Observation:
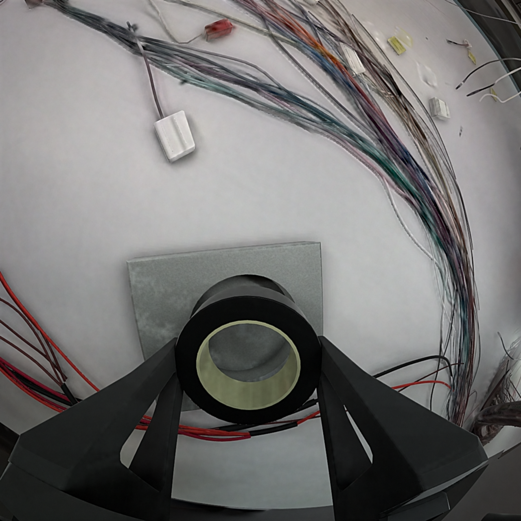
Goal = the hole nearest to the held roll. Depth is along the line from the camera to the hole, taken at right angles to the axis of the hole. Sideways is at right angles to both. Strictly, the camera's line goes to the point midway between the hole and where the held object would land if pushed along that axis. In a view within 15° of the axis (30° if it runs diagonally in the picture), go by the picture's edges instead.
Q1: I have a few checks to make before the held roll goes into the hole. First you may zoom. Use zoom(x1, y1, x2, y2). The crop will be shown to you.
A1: zoom(150, 220, 380, 450)
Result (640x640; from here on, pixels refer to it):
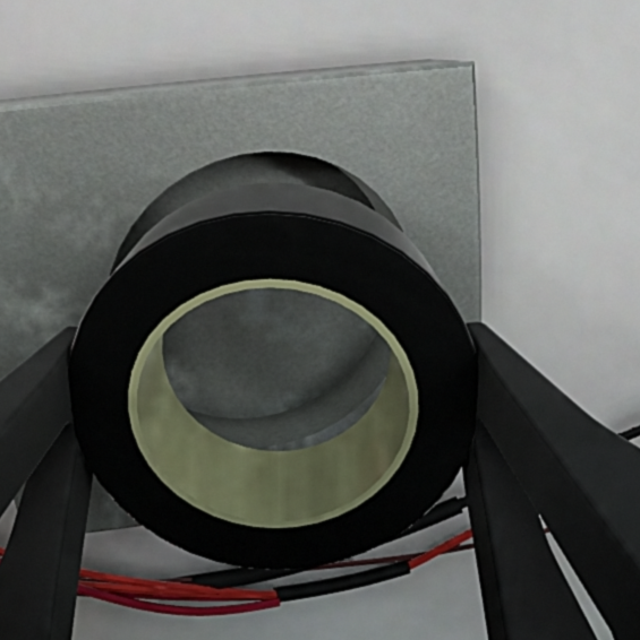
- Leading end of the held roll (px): [276, 354]
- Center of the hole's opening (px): [267, 310]
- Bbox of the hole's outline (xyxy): [105, 151, 415, 446]
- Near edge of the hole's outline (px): [184, 175]
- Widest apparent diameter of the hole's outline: 315 px
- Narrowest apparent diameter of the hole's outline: 287 px
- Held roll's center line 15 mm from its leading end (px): [273, 395]
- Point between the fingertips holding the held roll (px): [274, 358]
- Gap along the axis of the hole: 20.7 mm
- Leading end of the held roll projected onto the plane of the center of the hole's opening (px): [249, 310]
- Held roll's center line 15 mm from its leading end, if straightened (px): [301, 395]
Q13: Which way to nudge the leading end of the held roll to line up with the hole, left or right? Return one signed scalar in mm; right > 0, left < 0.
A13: 3.0
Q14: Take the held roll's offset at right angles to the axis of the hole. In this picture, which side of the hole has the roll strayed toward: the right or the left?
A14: It has strayed toward the left.
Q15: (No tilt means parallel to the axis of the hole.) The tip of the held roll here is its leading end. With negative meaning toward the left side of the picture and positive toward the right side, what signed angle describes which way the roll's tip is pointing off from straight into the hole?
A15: +13°
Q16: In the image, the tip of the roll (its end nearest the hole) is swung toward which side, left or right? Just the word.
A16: right
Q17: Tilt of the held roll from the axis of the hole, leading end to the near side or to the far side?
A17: Far side
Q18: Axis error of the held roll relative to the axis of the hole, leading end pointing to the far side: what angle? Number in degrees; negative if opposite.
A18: 8
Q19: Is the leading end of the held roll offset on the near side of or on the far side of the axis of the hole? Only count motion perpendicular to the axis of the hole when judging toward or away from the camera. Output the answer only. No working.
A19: Near side
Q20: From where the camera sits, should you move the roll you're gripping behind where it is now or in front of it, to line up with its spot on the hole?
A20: Behind
